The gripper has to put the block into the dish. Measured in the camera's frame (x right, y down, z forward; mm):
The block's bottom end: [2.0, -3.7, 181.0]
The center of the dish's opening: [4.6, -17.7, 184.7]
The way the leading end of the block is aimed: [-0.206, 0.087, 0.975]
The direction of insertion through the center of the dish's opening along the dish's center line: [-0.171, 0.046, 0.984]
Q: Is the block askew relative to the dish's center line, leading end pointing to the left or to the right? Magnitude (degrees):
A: left, 2°
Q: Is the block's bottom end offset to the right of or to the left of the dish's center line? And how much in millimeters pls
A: left, 3.1 mm
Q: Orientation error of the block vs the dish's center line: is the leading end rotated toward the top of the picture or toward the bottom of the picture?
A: down
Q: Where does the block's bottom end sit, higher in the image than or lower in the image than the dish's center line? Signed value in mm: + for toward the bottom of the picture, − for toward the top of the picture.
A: 14.2
